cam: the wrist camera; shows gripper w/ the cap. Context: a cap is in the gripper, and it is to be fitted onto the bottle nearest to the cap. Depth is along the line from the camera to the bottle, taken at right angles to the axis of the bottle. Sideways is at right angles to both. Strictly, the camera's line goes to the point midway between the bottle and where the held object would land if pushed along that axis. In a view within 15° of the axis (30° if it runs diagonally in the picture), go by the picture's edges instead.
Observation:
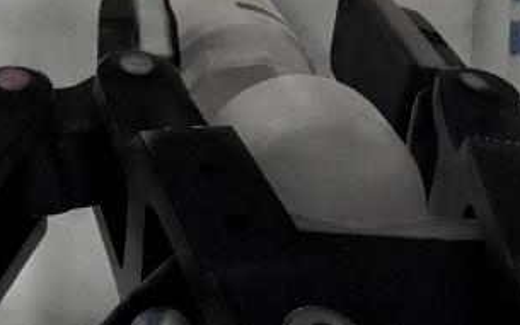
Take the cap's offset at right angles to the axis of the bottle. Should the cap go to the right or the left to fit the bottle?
It should go to the left.
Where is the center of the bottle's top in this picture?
(246, 126)
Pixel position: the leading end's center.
(297, 185)
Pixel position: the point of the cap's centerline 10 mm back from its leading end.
(315, 208)
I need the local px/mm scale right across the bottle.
5.3
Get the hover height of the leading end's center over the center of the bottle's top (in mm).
30.1
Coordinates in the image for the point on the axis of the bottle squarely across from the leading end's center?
(281, 193)
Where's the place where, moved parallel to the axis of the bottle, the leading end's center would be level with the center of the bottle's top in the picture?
(258, 120)
